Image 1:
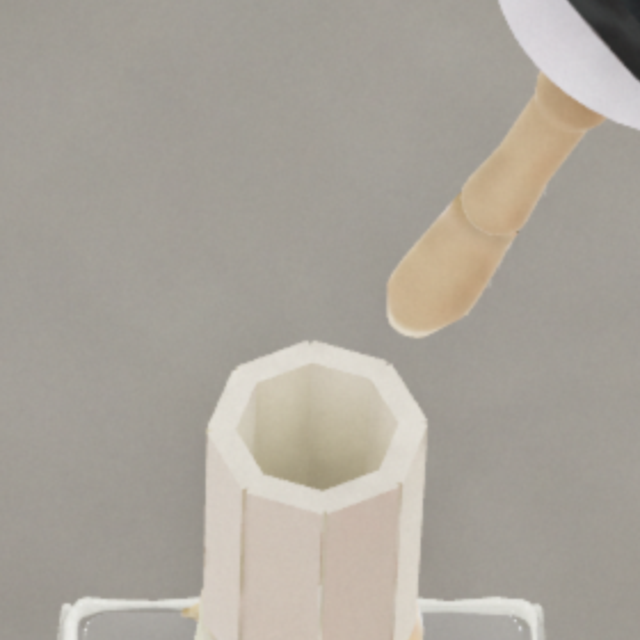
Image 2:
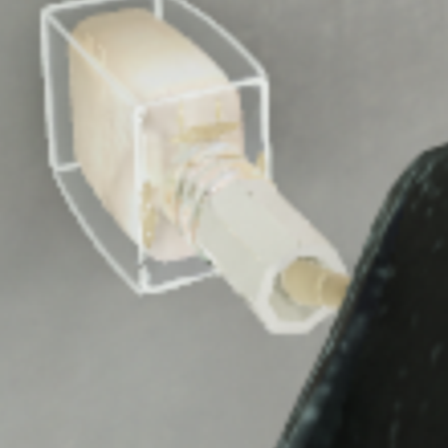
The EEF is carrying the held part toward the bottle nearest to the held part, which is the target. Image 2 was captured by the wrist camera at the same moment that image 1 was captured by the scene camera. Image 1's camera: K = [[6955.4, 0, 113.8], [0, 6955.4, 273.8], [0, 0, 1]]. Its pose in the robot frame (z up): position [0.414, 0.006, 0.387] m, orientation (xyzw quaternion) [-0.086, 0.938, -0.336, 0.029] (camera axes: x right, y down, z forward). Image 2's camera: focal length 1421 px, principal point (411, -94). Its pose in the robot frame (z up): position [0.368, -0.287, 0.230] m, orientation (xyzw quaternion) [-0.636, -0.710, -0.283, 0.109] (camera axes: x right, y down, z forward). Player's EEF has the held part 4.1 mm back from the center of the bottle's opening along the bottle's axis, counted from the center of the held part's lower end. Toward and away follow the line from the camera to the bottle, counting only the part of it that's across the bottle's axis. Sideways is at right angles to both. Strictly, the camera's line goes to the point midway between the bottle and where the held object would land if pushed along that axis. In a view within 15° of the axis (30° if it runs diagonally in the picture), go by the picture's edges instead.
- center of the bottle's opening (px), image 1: (316, 426)
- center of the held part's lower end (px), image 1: (409, 322)
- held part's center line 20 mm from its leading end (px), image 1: (573, 94)
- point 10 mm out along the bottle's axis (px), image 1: (321, 302)
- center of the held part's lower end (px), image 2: (288, 278)
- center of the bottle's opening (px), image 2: (302, 289)
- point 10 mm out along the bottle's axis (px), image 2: (345, 336)
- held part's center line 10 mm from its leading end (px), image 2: (333, 290)
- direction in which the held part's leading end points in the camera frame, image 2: [-0.51, 0.11, 0.85]
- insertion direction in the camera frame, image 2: [-0.51, -0.26, 0.82]
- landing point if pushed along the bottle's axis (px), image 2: (271, 260)
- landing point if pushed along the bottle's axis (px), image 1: (406, 372)
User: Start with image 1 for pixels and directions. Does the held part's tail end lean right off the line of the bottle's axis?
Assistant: yes
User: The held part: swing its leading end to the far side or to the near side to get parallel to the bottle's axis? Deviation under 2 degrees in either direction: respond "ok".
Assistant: ok
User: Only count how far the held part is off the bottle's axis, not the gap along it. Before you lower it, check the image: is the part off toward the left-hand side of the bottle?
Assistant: No
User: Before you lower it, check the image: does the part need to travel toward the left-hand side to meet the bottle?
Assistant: Yes
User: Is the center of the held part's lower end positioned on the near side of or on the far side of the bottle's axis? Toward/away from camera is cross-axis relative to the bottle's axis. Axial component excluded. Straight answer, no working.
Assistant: far side
